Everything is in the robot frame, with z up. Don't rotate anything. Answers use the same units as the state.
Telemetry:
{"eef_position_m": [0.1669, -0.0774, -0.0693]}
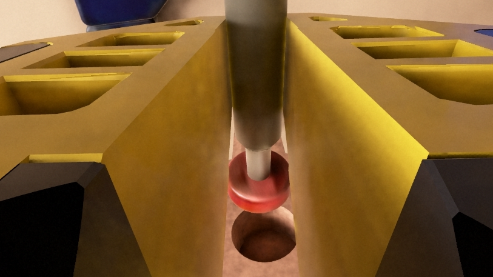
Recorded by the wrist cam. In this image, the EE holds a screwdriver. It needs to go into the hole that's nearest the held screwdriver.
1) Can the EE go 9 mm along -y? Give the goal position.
[0.1669, -0.0864, -0.0693]
